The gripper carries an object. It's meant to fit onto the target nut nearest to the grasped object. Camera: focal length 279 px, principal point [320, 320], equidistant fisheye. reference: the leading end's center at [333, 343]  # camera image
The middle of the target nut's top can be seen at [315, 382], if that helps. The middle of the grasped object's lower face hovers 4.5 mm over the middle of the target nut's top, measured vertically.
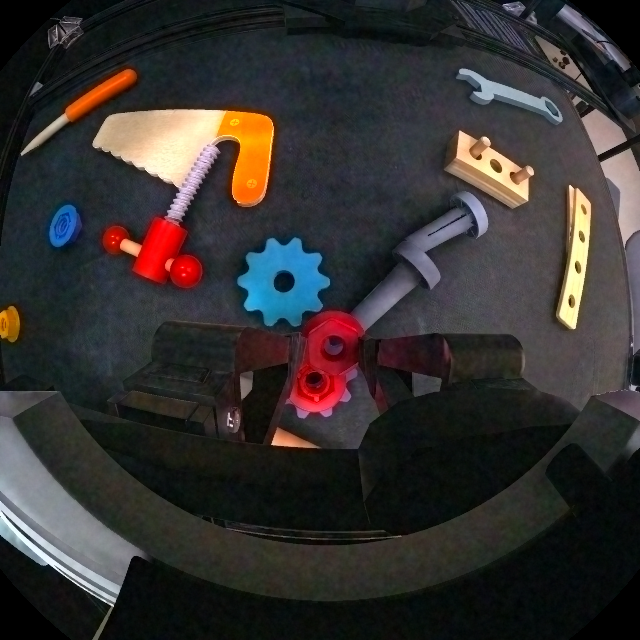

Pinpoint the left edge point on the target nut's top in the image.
[282, 383]

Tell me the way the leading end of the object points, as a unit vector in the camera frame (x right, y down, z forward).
[0.04, -0.10, 0.99]

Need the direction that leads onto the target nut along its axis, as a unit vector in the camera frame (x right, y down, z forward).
[-0.08, -0.01, 1.00]

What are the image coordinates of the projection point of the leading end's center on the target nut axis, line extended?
[315, 384]

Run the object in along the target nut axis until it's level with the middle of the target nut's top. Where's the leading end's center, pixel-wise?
[332, 342]

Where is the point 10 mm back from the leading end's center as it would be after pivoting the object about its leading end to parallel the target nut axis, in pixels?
[335, 345]

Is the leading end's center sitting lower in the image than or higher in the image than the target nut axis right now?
Higher

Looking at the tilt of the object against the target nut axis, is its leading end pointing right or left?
Right

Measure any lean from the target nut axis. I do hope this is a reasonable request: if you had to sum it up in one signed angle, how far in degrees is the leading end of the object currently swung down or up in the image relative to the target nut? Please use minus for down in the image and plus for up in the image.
+5.4°
